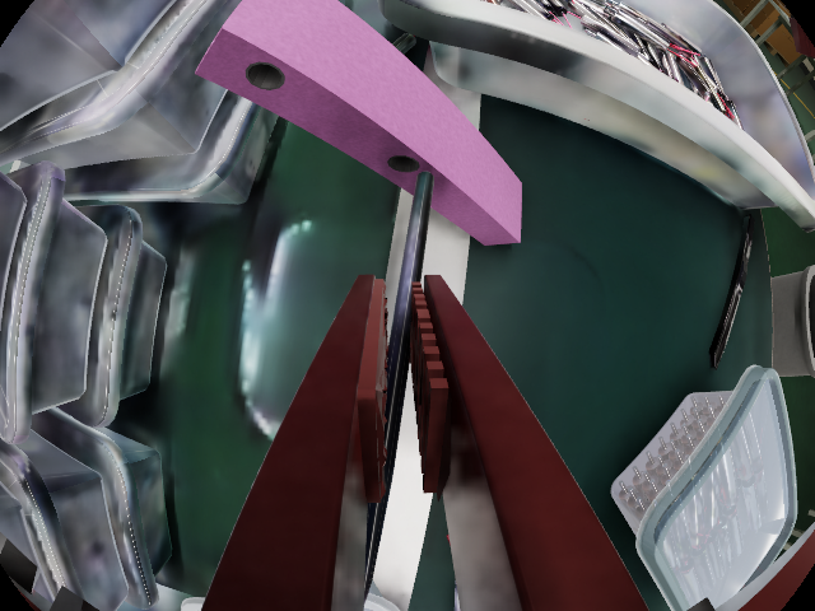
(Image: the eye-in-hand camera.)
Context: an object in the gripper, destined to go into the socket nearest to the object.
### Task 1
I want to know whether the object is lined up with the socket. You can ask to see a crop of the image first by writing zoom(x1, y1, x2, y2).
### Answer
zoom(370, 120, 500, 250)
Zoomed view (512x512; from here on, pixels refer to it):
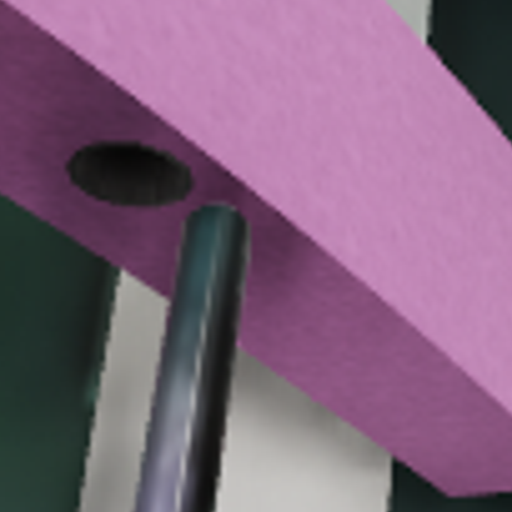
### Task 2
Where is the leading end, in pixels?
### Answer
(218, 219)
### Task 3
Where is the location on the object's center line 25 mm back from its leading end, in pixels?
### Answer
(180, 470)
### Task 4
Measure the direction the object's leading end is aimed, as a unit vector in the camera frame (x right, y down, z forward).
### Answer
[0.14, -0.92, 0.35]
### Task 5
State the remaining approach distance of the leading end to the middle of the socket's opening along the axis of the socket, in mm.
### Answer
3.2 mm
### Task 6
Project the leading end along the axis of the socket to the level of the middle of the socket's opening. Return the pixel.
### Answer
(222, 187)
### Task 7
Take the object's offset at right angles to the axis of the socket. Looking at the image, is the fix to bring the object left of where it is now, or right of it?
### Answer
The fix is to bring it left.
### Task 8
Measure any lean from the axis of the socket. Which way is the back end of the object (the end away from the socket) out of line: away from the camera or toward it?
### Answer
Toward it
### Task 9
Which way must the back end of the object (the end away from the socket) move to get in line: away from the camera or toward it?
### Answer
Away from the camera
